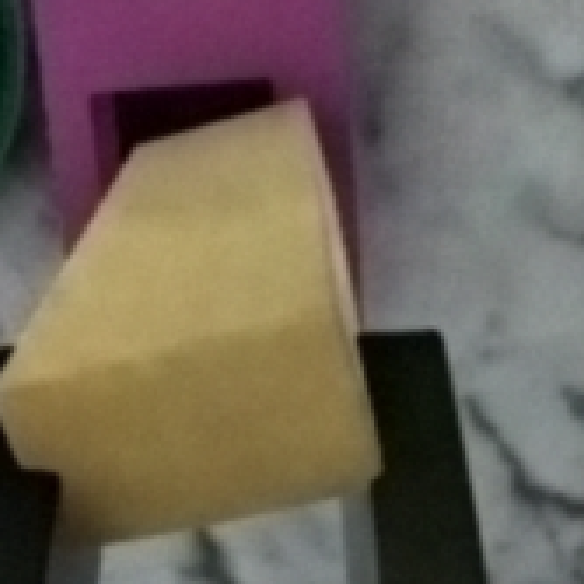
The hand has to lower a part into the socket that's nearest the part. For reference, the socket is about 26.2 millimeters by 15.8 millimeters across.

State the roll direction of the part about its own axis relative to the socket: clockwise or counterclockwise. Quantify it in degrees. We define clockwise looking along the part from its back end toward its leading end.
Counterclockwise, 12 degrees
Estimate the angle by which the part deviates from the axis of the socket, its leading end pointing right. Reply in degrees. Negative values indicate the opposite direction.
1
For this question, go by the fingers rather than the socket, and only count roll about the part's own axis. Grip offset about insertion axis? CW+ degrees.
-15°
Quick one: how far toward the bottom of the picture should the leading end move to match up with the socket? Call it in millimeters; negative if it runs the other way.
-3.6
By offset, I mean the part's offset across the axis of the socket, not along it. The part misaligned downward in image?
Yes
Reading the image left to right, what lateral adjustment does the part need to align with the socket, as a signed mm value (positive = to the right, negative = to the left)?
-7.1 mm
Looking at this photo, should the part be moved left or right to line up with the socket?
It should be moved left.
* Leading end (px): (233, 169)
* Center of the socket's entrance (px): (184, 140)
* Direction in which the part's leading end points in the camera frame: [0.13, -0.20, 0.97]
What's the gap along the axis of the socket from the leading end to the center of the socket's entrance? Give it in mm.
Unclear when looking along the axis: roughly 0 to 14 mm. A side view would settle it.
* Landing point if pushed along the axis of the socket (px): (234, 166)
